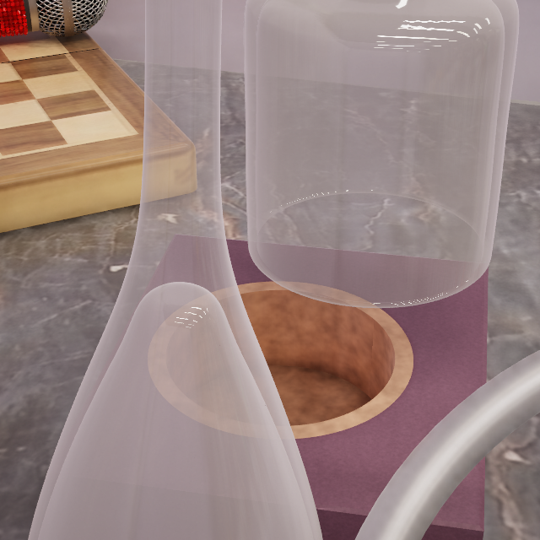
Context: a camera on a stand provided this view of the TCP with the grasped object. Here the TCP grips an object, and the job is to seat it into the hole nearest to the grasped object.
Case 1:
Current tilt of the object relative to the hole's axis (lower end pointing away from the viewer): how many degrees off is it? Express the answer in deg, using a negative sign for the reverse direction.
-1
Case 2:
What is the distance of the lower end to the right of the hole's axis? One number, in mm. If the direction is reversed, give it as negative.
24.7
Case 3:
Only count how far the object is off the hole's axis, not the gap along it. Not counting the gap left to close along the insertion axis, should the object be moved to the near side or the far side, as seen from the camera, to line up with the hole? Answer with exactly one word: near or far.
far
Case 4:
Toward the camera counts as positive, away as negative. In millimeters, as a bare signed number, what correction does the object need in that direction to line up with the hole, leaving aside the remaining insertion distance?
-2.5
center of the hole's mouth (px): x=280, y=351
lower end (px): x=368, y=244
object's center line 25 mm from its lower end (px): x=372, y=163
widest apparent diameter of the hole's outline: 229 px
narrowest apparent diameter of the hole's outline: 135 px
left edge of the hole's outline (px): x=167, y=347
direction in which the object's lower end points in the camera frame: [0.00, 0.86, 0.51]
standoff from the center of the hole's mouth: 40.1 mm
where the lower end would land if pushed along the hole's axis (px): x=362, y=359
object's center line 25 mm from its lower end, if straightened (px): x=373, y=163
